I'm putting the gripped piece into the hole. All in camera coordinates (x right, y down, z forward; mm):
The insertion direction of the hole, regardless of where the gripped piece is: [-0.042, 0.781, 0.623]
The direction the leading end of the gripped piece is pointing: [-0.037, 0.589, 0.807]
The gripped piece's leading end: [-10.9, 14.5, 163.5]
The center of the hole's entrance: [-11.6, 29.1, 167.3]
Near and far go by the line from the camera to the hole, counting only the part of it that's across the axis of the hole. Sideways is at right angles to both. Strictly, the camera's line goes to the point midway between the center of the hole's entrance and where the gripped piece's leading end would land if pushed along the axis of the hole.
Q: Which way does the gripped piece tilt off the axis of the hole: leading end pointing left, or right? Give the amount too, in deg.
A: right, 1°
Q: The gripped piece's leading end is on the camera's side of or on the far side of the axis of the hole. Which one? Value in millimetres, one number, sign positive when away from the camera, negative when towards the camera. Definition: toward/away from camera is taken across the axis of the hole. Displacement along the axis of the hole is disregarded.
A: 6.1
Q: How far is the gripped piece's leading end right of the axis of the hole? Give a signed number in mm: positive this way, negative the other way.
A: 0.5
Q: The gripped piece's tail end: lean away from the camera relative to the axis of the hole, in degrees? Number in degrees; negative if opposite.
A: -15
